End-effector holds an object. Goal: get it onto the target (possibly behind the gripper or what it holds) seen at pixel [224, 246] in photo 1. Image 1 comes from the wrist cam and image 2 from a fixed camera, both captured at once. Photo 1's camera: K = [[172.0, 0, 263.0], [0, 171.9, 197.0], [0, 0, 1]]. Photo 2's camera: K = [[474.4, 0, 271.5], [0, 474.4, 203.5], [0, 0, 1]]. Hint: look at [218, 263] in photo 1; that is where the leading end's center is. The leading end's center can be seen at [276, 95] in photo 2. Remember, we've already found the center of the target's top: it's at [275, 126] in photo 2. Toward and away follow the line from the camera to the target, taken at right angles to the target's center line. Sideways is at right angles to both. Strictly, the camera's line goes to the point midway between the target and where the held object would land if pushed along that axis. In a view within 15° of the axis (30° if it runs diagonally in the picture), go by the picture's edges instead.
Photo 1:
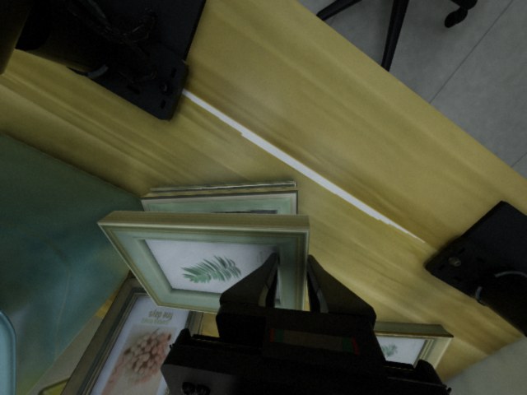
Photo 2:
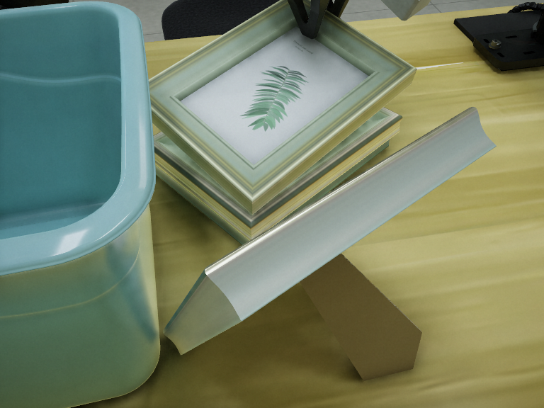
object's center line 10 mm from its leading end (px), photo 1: [214, 271]
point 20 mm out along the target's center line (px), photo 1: [219, 256]
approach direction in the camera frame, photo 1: [0.04, -0.33, 0.94]
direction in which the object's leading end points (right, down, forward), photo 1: [0.15, -0.51, 0.85]
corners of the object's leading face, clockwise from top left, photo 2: [134, 107], [294, 7], [411, 84], [252, 215]
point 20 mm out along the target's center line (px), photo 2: [275, 108]
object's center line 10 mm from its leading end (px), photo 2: [277, 87]
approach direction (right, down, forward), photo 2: [0.02, 0.69, 0.72]
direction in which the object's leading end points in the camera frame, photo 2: [-0.03, 0.51, 0.86]
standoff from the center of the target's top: 33 mm
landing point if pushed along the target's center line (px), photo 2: [277, 126]
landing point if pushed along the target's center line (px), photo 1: [225, 246]

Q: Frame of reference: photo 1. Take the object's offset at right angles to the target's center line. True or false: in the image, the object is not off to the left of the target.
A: True

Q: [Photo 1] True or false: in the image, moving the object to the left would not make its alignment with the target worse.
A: True

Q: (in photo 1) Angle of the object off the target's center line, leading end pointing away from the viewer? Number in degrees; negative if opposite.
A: -13

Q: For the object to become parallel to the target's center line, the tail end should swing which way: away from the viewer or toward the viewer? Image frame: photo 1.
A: toward

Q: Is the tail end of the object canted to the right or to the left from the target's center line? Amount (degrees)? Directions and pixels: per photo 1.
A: 1 degree left

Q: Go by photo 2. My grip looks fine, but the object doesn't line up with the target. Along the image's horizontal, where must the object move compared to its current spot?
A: To the left of it.
